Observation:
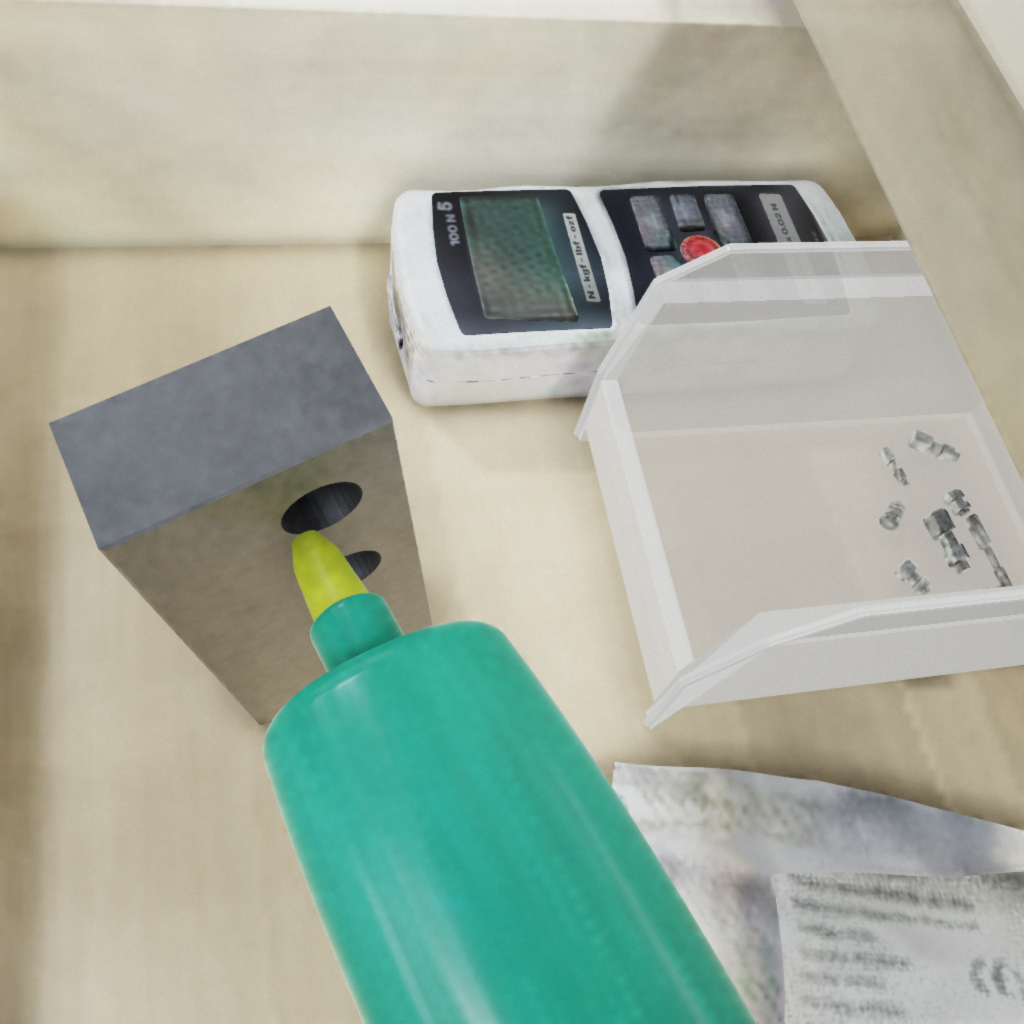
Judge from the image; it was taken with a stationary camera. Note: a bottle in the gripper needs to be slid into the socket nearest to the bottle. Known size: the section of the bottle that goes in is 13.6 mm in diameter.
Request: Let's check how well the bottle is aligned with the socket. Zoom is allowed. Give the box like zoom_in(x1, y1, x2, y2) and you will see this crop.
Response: zoom_in(110, 440, 490, 820)
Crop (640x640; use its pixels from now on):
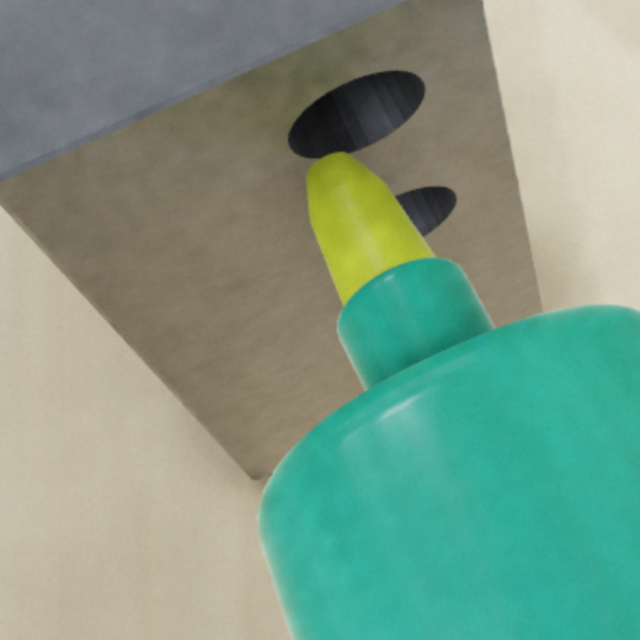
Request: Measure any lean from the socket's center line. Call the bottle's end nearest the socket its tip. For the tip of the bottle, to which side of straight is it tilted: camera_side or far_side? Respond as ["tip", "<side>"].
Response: ["tip", "far_side"]
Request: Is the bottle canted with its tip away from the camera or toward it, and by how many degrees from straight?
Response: Tip away from the camera, 5°
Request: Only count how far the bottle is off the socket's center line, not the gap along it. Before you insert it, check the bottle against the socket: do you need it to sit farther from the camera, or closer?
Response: Closer
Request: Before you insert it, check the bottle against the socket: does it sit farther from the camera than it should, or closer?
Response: Farther
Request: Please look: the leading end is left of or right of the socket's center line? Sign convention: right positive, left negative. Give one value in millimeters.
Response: -4.9
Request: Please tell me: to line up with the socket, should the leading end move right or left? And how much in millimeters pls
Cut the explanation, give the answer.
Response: right, 4.9 mm
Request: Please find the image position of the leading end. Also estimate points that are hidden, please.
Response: (328, 166)
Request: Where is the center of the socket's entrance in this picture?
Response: (357, 115)
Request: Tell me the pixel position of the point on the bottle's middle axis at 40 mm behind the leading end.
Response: (503, 496)
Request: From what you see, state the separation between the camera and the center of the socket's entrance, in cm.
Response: 18.1 cm
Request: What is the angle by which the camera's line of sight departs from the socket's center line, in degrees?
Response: 63 degrees
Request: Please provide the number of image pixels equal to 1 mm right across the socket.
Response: 9.9
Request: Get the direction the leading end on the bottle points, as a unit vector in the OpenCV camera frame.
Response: [-0.49, -0.75, 0.44]
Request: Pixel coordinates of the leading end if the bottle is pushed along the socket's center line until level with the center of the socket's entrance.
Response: (318, 144)
